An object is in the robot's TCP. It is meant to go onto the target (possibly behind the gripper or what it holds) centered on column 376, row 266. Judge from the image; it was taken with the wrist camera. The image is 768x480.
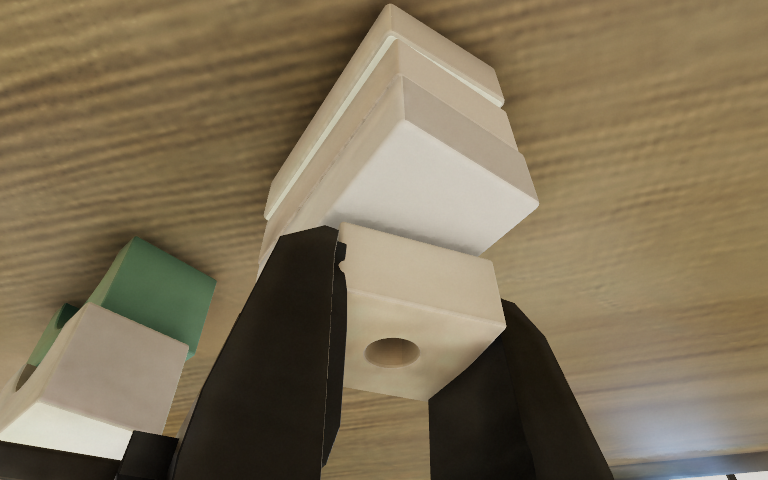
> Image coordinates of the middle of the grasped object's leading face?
(391, 288)
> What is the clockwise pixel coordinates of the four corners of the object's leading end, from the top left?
(340, 219), (493, 259), (429, 340), (300, 313)
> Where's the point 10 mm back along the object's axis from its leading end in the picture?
(392, 330)
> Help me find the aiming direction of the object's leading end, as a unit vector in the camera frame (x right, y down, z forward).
[-0.01, -0.71, 0.70]
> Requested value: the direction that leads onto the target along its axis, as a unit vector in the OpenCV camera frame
[0.00, -0.72, 0.70]
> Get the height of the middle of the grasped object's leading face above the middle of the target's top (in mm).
2.3
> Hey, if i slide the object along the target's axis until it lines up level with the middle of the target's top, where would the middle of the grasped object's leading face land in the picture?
(390, 279)
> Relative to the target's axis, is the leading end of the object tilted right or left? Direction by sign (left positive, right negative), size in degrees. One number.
0
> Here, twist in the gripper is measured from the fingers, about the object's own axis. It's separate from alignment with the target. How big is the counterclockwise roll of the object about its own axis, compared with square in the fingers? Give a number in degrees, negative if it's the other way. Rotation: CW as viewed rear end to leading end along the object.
7
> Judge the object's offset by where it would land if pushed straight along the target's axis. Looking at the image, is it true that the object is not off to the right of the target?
No
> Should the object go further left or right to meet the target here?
left
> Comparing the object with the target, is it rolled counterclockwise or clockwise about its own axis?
Counterclockwise
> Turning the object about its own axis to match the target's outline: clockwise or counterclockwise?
Clockwise
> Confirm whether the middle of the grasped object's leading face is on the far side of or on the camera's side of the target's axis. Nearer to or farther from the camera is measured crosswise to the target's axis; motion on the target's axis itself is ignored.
Far side
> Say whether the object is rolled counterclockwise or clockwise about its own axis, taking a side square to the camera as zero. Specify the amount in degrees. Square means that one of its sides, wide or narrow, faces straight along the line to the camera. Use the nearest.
22° clockwise
